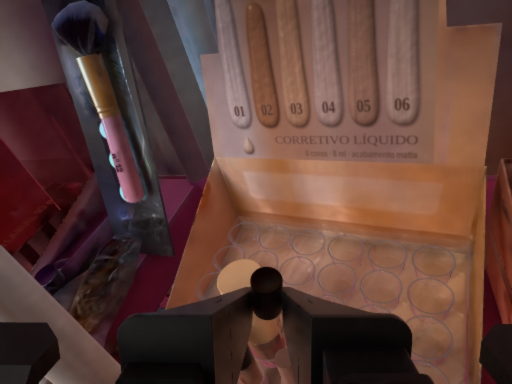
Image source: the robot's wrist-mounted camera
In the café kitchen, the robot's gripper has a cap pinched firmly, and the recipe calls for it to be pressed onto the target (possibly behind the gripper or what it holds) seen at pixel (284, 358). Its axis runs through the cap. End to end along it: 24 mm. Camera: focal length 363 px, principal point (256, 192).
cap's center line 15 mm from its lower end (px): (266, 289)
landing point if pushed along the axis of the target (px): (282, 343)
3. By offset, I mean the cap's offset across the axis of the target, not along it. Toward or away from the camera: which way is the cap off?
Away from the camera
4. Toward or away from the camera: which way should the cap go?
Toward the camera
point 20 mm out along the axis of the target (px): (276, 338)
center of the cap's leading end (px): (267, 307)
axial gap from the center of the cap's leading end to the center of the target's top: 35 mm
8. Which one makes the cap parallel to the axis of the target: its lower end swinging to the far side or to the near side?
near side
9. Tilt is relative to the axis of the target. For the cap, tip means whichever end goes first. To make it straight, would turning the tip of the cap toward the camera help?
Yes
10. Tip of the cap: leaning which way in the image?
Left
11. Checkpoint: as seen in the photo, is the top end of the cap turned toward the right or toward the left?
right
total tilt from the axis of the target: 12.4°
